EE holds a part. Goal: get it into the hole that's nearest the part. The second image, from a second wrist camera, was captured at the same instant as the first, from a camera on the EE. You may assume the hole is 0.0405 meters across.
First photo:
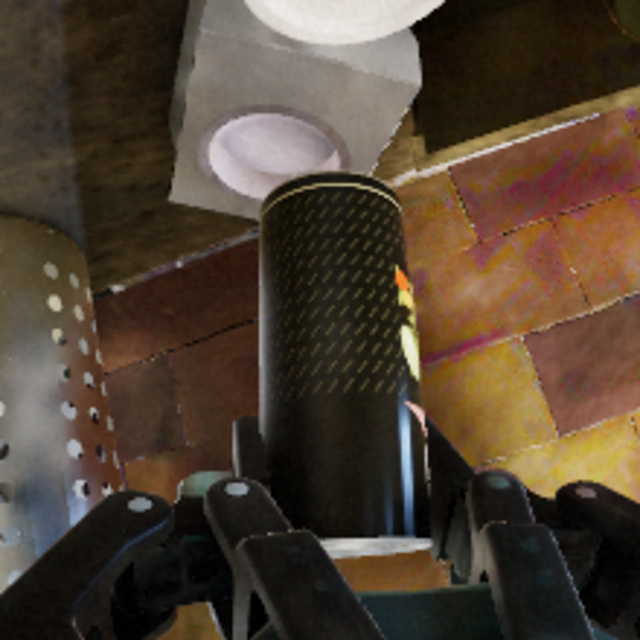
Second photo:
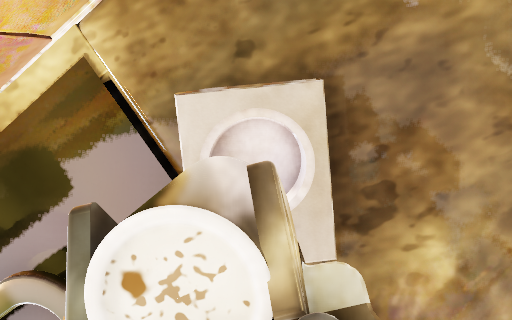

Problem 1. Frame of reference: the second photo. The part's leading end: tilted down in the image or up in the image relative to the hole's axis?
down
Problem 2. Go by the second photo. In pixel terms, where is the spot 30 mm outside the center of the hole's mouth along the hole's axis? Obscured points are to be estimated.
(264, 178)
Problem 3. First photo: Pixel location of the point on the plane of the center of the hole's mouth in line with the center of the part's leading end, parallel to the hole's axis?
(333, 150)
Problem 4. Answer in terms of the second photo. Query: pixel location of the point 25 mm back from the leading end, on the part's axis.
(214, 224)
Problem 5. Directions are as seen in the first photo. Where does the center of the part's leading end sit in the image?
(330, 211)
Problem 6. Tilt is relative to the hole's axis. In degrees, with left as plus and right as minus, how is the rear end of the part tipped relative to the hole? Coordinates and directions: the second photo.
+8°
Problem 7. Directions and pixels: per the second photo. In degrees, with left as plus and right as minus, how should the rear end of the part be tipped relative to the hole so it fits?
-8°
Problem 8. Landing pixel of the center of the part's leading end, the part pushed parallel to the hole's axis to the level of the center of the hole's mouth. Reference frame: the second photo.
(221, 195)
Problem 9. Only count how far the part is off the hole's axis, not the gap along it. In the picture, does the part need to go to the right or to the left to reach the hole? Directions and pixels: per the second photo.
It needs to go to the right.
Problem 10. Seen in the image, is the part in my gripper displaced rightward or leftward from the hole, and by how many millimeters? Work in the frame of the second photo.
Leftward, 14.9 mm
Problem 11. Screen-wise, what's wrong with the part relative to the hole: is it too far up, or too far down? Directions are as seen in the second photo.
It's too far down on the screen.
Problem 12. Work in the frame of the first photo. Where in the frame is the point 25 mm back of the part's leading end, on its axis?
(336, 291)
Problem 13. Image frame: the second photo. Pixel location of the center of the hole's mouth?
(257, 165)
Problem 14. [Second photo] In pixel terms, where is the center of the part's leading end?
(222, 208)
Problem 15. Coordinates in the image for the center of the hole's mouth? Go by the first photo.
(273, 160)
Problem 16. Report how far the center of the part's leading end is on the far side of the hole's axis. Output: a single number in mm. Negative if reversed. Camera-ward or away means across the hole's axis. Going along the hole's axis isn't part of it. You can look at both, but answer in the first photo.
-7.0
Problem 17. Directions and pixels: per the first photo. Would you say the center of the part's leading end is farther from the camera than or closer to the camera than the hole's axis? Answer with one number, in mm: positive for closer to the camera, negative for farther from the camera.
7.0
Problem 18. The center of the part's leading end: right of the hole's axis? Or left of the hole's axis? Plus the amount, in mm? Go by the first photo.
17.9 mm right
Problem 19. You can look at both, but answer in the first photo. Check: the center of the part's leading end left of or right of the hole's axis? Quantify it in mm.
17.9 mm right
